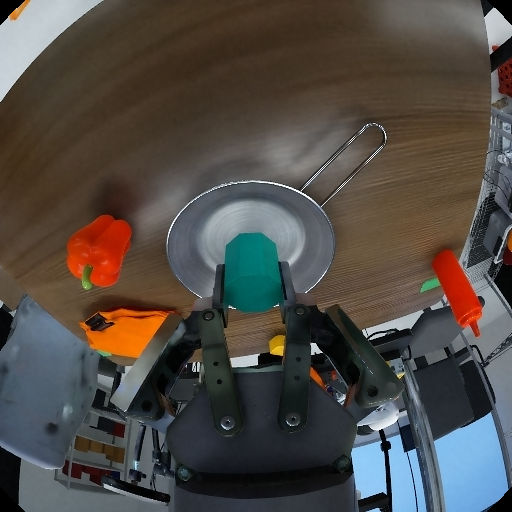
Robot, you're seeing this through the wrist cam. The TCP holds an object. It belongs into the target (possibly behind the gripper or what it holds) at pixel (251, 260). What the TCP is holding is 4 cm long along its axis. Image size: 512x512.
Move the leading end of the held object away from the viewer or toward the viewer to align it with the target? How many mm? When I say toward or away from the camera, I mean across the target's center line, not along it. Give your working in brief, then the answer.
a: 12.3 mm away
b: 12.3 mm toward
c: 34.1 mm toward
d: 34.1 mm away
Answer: Leading end at [251, 253], target at [251, 260]
Gap along the axis ≈ 4.9 mm
Pushed straight in, it lands at [251, 248]
Its miss has a component of 11.8 px toward the viewer
Scale that way ≈ 0.96 px/mm
Offset = 11.8 / 0.96 = 12.3 mm
Answer: a
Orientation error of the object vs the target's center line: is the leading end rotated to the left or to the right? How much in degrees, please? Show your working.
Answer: Leading end at [251, 253]
30 mm back along its center line: [252, 283]
If it were straight, that would be at [252, 283]
The difference has a component of 0.2 px to the left
At about 1.53 px/mm, that's 0.2 / 1.53 = 0.1 mm
Its back end leans asin(0.1 / 30) = 0° that way
Answer: 0°
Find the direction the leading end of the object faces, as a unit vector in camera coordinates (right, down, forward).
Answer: [-0.04, -0.67, 0.75]
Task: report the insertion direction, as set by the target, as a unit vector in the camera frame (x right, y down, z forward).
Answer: [-0.05, -0.67, 0.74]
